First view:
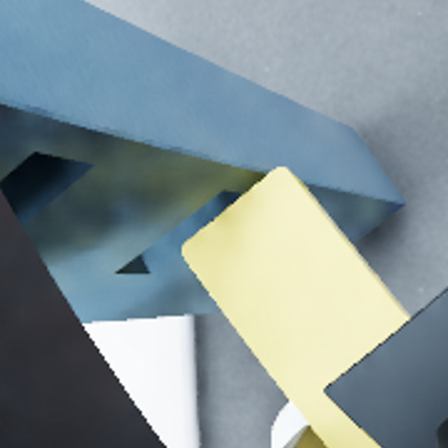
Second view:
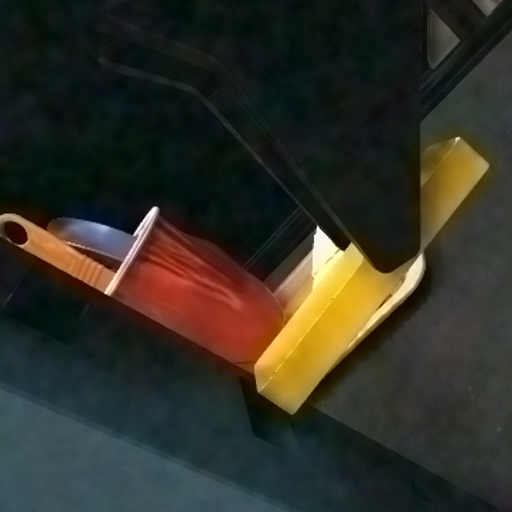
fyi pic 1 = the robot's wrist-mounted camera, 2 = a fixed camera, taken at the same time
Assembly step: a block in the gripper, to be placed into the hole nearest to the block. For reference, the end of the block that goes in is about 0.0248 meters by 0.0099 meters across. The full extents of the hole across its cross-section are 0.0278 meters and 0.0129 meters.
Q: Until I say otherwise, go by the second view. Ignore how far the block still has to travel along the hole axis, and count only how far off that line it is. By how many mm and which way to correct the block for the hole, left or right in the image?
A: 3 mm right

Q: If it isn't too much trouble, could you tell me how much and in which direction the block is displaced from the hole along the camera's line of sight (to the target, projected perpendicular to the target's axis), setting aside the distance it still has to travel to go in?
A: 11 mm away from the camera

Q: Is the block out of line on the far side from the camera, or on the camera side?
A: On the far side from the camera, 11 mm.

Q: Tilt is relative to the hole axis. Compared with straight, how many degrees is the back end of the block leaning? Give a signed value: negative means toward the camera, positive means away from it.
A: +5.2°

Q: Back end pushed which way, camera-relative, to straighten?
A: Toward the camera.
